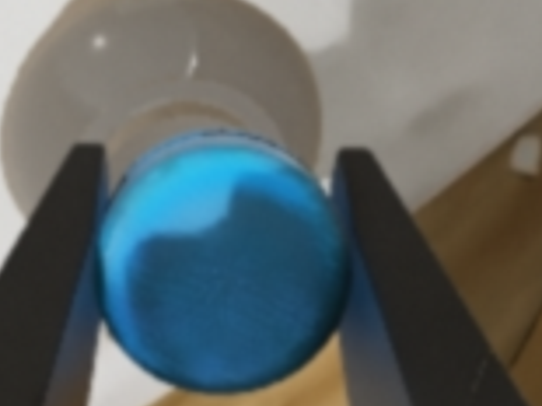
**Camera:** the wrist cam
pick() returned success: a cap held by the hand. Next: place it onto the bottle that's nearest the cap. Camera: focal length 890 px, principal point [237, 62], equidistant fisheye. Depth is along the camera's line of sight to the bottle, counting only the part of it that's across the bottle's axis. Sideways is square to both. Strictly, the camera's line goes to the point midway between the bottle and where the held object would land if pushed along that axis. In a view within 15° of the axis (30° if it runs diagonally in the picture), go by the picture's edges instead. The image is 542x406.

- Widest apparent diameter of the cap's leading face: 236 px
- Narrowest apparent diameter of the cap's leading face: 226 px
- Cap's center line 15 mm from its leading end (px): [225, 276]
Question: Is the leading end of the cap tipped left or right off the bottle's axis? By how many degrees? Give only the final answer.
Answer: Right, 4°
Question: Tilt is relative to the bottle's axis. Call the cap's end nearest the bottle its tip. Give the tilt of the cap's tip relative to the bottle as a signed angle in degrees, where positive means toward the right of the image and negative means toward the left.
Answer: +4°
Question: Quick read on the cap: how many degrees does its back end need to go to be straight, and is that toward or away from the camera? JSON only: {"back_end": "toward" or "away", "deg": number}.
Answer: {"back_end": "away", "deg": 10}
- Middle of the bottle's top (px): [188, 205]
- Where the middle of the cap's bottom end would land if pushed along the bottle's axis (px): [210, 229]
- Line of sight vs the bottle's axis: 21°
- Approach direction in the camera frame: [-0.20, -0.17, 0.97]
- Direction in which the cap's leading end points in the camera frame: [-0.07, -0.03, 1.00]
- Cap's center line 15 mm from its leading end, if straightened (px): [241, 291]
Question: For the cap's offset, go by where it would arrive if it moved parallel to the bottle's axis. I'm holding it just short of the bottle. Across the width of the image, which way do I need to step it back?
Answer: To the left.
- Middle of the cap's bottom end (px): [219, 246]
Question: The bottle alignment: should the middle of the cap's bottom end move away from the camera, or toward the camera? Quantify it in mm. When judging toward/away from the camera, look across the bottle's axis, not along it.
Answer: Toward, 5 mm
